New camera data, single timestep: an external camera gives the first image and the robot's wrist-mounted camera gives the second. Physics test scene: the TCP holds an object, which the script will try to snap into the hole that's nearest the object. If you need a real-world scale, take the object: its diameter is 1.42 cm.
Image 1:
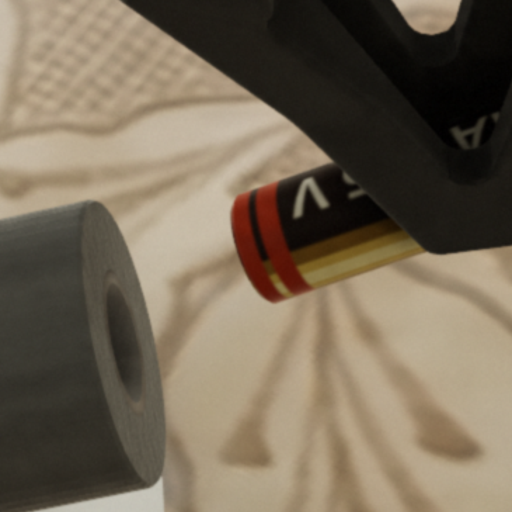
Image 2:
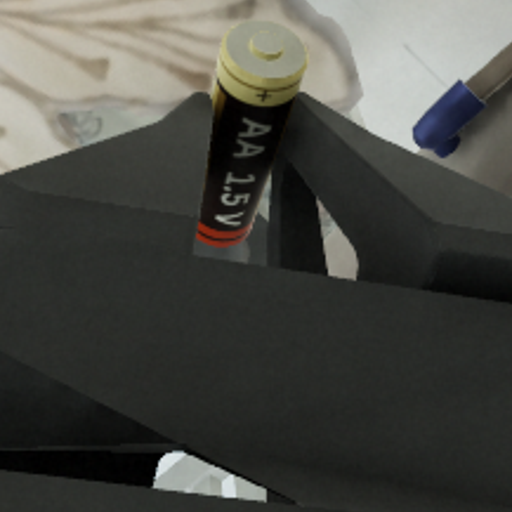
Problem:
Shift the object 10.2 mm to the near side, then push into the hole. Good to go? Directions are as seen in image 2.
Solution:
Not yet. That move goes the wrong way. Tilt the object's tail end 9 degrees to the far side, pivoting on its leading end. Move the object 10.2 mm to the far side. Then guide it straight in.
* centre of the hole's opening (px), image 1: (124, 342)
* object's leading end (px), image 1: (251, 251)
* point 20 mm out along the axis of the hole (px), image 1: (278, 310)
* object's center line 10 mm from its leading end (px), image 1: (325, 225)
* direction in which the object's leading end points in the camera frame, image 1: [-0.88, 0.30, 0.37]
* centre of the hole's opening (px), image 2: (210, 247)
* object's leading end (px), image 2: (218, 220)
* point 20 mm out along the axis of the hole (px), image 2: (225, 186)
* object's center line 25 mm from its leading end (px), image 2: (239, 144)
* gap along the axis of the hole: 19.4 mm
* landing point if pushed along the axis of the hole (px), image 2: (203, 279)
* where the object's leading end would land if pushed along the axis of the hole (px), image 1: (100, 283)

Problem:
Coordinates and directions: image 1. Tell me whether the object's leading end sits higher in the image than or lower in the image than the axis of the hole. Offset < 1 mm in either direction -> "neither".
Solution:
higher

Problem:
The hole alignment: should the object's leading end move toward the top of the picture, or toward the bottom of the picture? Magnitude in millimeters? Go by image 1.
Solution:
7.9 mm down
